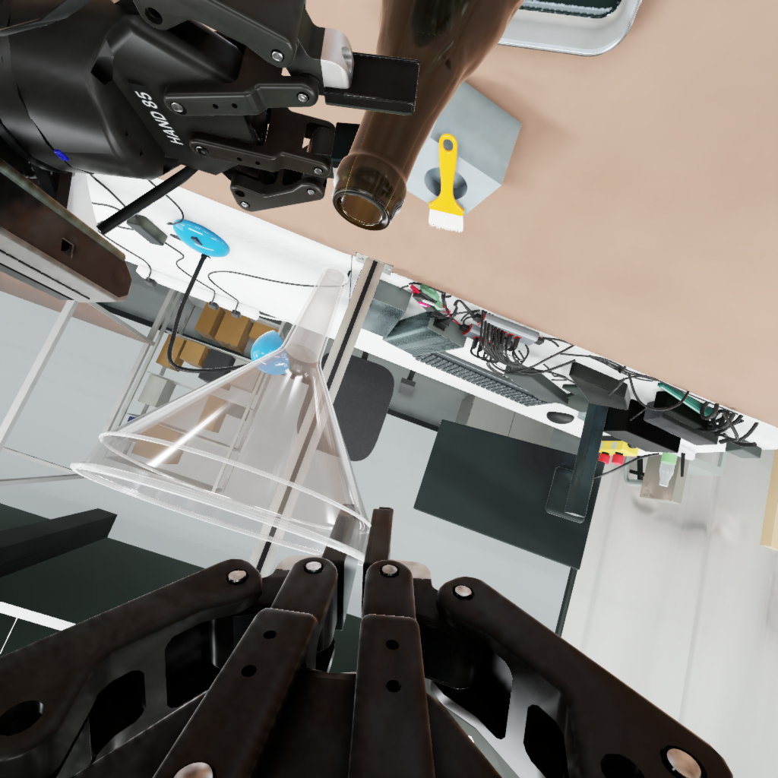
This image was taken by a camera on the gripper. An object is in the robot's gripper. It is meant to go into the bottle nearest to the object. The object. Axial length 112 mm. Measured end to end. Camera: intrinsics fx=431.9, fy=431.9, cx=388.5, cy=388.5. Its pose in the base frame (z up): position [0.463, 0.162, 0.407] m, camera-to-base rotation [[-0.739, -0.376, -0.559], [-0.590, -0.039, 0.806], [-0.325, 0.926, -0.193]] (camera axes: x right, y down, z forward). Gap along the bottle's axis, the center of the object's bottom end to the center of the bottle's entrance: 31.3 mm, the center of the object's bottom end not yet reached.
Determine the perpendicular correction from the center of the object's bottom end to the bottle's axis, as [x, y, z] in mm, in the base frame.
[1.0, -2.8, 0.0]
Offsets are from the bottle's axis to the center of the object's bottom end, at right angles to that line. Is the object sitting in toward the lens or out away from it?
out
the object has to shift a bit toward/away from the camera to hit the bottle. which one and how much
toward, 3.0 mm
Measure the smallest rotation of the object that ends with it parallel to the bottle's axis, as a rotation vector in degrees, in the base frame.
[-12, -7, 0]
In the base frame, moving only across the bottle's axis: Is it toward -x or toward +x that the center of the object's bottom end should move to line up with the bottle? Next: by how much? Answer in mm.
+x, 1.0 mm
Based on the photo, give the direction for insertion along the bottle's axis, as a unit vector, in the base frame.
[0.00, 0.00, -1.00]
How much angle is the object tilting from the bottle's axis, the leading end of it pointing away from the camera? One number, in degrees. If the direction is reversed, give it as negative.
14
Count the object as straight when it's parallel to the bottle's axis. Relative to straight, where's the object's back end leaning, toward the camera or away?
It's leaning toward the camera.
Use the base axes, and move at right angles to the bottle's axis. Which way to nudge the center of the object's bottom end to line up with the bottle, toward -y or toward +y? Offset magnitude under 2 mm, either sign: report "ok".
-y
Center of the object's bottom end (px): (335, 273)
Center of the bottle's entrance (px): (361, 211)
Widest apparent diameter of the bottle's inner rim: 45 px
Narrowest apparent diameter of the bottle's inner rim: 24 px
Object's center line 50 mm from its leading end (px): (294, 368)
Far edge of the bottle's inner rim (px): (356, 221)
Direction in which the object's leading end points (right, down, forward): [0.27, -0.86, 0.42]
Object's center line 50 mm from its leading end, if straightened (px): (294, 377)
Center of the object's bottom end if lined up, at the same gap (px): (337, 271)
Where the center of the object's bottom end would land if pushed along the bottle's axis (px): (359, 214)
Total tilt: 14°
